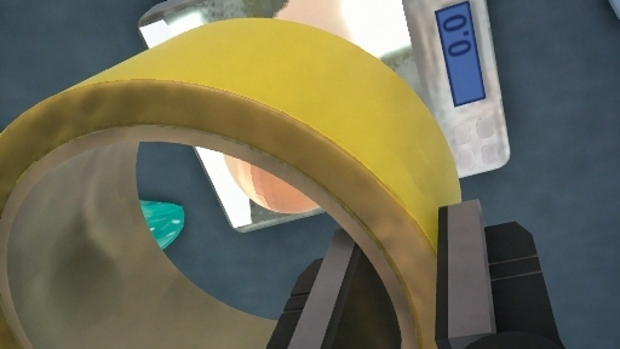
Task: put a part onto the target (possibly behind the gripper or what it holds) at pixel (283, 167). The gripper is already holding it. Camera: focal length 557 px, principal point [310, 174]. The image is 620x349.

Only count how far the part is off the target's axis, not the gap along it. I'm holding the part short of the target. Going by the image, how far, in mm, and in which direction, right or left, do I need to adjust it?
1.4 mm, right
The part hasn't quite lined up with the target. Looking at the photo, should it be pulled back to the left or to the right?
It should be pulled back to the right.
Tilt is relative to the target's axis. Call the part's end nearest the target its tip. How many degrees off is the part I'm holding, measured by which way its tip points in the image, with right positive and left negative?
10°
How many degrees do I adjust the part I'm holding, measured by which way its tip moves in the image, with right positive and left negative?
-10°
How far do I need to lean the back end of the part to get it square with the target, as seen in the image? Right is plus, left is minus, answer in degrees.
10°
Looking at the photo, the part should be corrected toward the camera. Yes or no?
No
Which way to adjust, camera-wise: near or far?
Far.
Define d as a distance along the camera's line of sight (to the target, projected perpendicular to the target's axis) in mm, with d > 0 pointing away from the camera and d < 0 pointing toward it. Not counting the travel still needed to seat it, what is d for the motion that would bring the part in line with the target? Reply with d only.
2.6
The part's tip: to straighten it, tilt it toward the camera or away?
Toward, by 2°.
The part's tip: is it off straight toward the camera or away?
Away, by 2°.
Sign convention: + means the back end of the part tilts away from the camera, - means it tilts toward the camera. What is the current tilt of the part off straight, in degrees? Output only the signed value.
-2
